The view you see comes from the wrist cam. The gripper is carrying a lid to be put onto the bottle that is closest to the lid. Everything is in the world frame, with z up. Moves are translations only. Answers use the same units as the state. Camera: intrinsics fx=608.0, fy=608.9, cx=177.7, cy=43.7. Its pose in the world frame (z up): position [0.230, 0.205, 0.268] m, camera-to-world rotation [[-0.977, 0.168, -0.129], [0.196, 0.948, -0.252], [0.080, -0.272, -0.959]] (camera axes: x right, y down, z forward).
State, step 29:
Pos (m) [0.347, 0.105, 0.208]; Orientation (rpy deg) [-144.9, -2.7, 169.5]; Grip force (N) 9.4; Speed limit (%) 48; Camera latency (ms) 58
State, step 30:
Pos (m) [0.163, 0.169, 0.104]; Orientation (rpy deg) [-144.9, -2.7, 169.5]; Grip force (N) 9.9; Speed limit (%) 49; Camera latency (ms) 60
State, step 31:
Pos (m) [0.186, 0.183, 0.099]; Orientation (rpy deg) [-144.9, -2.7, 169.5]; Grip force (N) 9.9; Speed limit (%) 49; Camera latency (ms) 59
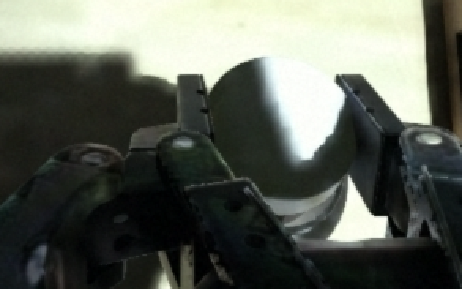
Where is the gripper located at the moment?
[0.186, 0.183, 0.099]

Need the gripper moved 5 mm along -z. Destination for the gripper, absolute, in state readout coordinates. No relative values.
[0.186, 0.183, 0.094]

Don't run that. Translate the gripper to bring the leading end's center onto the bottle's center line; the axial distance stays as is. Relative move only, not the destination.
[-0.003, 0.008, 0.000]

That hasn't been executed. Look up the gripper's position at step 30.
[0.163, 0.169, 0.104]
